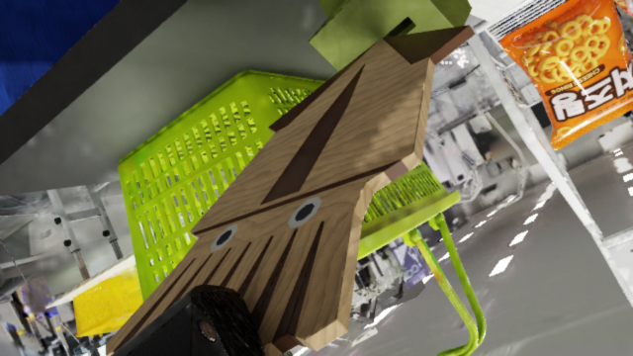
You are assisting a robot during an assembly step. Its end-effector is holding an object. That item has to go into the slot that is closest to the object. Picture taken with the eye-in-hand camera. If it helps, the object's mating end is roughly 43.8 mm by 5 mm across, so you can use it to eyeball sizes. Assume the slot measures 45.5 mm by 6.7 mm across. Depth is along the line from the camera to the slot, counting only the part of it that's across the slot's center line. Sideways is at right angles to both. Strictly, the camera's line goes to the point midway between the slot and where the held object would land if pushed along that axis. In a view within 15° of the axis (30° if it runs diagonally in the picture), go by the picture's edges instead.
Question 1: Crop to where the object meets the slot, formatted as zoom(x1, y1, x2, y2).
zoom(240, 0, 500, 260)
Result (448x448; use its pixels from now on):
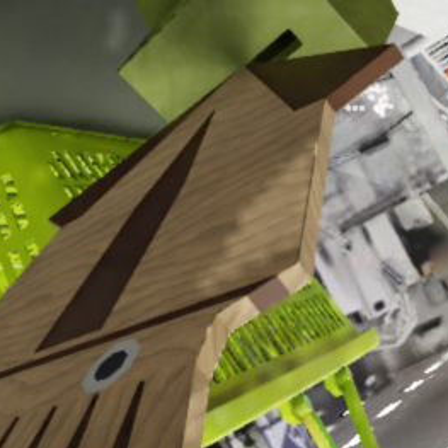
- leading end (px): (247, 71)
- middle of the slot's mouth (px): (245, 78)
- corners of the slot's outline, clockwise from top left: (193, 109), (288, 28), (303, 44), (207, 123)
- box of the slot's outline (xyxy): [193, 28, 303, 123]
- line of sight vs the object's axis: 34 deg
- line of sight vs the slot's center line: 33 deg
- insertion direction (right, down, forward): [0.39, -0.64, 0.66]
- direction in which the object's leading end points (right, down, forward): [0.39, -0.66, 0.64]
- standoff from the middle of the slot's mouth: 2.2 mm
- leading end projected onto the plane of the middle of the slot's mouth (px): (249, 68)
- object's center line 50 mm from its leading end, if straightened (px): (192, 156)
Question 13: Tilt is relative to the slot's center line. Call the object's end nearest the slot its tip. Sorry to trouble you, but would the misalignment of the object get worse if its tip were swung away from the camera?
No
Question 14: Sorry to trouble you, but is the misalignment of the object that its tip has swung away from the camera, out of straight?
No
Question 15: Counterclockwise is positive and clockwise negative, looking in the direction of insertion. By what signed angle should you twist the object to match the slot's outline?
+10°
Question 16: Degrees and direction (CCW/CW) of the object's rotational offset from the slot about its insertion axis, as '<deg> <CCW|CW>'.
10 CW
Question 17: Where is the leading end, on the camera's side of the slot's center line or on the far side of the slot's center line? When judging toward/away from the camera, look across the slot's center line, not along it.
camera's side
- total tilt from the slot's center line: 2 deg
